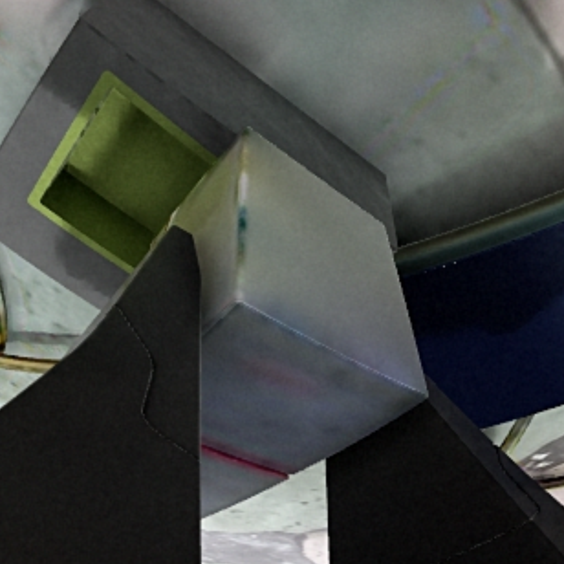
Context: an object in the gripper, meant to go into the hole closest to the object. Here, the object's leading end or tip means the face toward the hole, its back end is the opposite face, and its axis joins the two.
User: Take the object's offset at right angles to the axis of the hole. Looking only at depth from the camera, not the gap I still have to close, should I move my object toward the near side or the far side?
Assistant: Toward the far side.
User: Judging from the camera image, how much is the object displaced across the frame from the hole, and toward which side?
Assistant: 26.5 mm toward the right
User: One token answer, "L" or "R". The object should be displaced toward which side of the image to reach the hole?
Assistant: L
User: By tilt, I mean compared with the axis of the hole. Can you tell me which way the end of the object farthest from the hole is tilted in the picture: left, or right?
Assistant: Right
